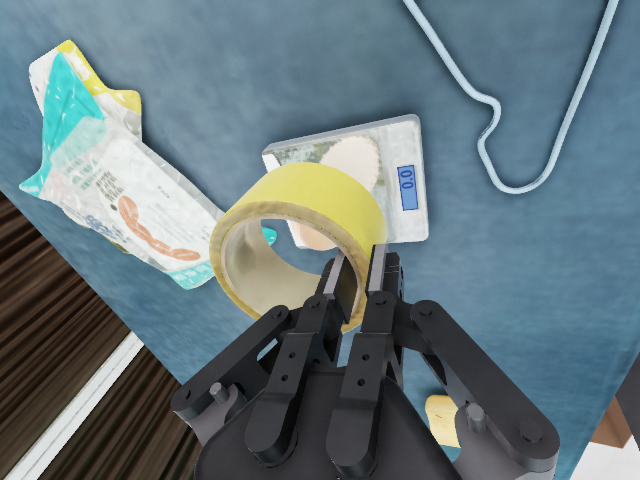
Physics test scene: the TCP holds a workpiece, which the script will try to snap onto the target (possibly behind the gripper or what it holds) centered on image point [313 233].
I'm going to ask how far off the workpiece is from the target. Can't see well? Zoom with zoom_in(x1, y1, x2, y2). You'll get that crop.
zoom_in(250, 120, 450, 320)
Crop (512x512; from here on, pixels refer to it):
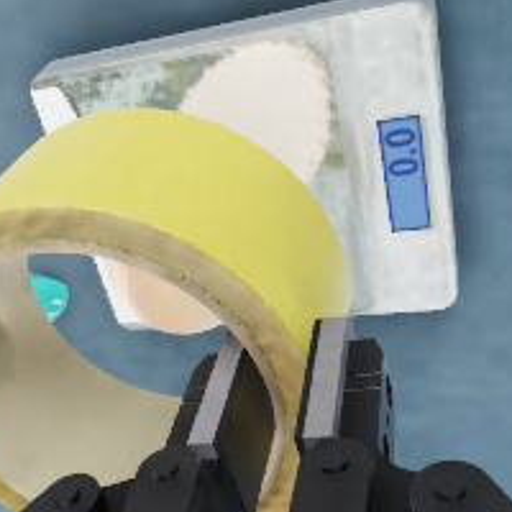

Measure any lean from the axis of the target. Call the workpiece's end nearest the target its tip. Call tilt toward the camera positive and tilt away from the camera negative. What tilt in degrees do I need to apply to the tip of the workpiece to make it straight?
+4°

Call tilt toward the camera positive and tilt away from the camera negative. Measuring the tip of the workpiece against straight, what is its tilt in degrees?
-4°

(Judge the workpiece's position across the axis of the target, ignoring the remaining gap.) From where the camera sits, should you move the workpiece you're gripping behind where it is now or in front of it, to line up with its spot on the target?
Behind

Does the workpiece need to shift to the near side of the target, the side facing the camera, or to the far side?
far

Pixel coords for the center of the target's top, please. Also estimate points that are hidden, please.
(161, 290)

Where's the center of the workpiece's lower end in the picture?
(163, 284)

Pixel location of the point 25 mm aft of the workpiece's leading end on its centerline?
(135, 337)

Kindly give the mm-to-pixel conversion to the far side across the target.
2.6

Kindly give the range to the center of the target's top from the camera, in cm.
23.3 cm

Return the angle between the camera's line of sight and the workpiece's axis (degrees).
37

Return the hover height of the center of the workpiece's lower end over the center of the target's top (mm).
4.3

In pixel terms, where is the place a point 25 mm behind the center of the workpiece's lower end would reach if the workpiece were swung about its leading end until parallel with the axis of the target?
(136, 342)

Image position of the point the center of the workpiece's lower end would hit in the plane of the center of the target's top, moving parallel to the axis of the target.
(167, 275)
